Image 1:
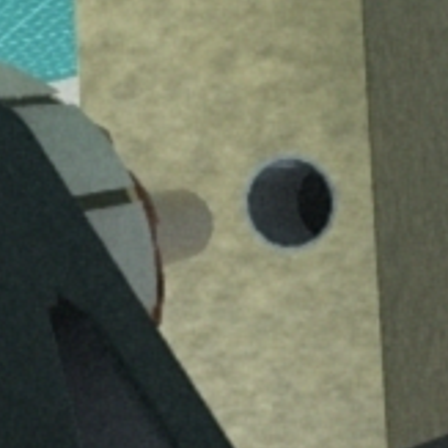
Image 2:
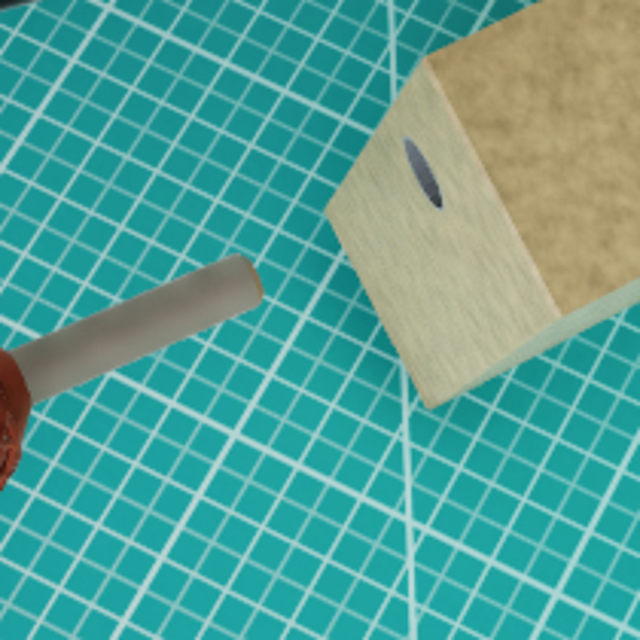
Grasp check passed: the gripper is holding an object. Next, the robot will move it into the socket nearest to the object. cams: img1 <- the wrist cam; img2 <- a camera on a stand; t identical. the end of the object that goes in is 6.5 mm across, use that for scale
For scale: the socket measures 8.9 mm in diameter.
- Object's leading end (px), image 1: (182, 223)
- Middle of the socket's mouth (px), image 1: (289, 202)
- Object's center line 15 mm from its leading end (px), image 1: (122, 236)
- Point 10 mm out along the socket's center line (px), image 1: (254, 203)
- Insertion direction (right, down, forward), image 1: [0.52, -0.01, 0.85]
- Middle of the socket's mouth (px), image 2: (423, 173)
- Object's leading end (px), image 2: (254, 276)
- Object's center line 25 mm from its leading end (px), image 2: (49, 365)
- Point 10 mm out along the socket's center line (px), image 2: (347, 211)
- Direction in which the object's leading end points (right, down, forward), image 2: [0.87, -0.38, 0.31]
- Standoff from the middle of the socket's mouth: 23.2 mm
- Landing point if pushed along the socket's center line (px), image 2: (433, 187)
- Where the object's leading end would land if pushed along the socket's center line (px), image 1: (270, 219)

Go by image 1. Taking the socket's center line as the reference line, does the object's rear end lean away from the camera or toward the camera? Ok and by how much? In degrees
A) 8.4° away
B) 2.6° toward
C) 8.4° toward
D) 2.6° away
B

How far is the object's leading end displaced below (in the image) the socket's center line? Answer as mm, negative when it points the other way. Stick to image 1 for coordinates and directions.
1.6

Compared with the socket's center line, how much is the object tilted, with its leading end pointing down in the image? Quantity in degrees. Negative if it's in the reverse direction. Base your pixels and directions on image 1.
-3.5

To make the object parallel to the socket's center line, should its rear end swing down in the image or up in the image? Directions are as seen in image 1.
Up

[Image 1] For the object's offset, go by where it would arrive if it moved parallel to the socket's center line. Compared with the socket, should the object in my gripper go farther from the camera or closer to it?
It should go closer to the camera.

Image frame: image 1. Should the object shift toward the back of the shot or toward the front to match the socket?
Toward the front

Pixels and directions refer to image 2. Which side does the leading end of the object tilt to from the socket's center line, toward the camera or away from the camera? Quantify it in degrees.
Away, 3.3°
